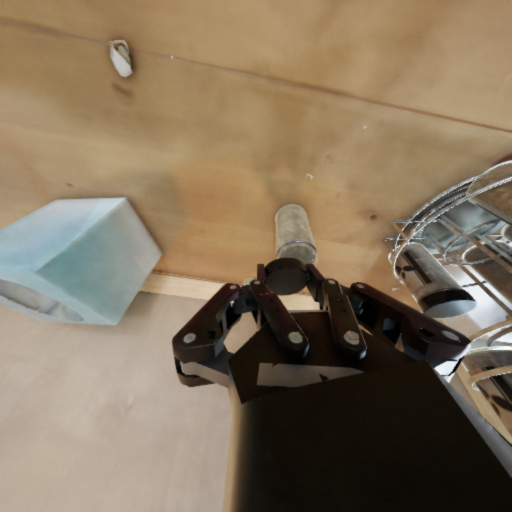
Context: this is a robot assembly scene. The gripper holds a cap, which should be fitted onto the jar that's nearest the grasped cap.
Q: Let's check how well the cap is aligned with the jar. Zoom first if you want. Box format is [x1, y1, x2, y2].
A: [200, 230, 330, 360]
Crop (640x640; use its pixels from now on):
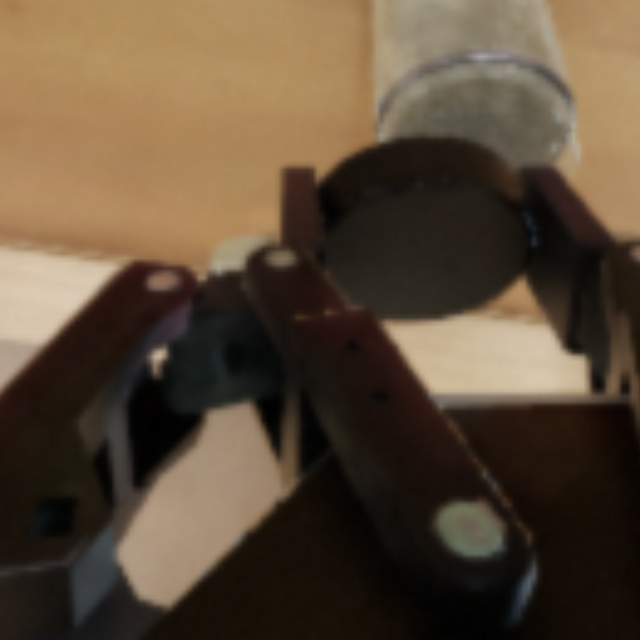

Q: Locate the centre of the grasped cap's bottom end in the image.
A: (413, 212)

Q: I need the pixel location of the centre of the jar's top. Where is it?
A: (479, 167)

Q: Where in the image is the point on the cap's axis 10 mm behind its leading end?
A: (420, 250)

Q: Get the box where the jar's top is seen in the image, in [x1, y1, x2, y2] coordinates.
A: [383, 97, 579, 226]

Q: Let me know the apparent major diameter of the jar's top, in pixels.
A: 197 px

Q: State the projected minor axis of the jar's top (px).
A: 127 px

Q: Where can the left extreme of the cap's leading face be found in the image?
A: (307, 228)

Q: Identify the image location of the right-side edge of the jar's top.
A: (580, 159)

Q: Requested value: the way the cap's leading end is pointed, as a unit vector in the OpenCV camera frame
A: [-0.02, -0.68, 0.73]

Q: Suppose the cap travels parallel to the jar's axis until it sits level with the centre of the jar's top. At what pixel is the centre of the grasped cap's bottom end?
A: (411, 180)

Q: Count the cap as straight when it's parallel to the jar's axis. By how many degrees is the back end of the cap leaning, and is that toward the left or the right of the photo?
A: 6°, toward the right.

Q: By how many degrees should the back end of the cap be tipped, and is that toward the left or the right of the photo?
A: 6°, toward the left.

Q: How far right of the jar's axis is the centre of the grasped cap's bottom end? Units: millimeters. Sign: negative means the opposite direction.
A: -14

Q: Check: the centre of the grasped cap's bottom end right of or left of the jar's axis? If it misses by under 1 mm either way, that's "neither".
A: left
